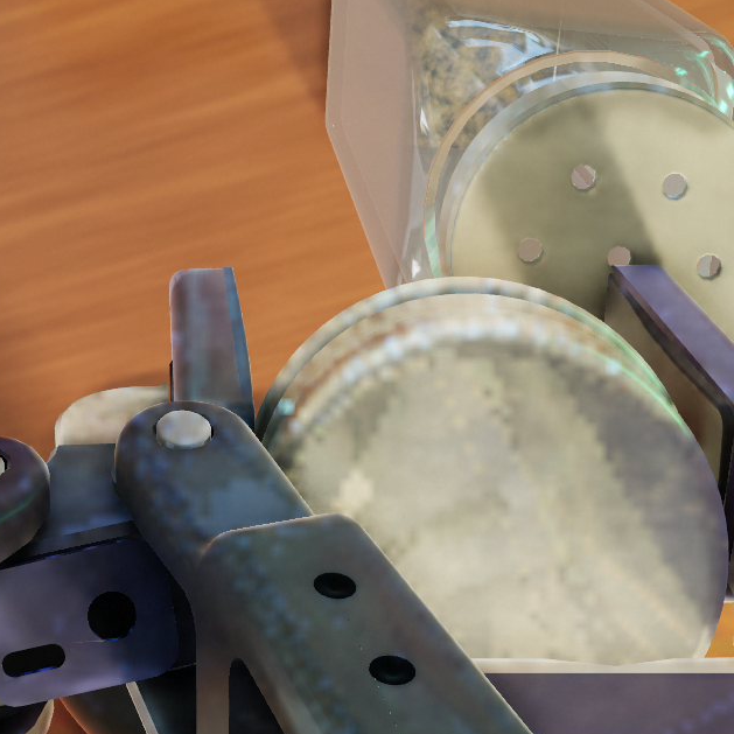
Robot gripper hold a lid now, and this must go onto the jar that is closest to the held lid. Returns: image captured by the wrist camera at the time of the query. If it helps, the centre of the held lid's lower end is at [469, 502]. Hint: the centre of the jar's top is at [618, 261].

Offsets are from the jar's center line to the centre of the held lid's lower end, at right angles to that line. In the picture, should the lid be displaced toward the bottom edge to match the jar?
No
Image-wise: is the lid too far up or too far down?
Too far down
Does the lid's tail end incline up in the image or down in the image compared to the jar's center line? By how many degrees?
up, 7°
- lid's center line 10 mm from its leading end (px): [495, 549]
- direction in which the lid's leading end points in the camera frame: [0.00, -0.18, 0.98]
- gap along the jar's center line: 28.4 mm
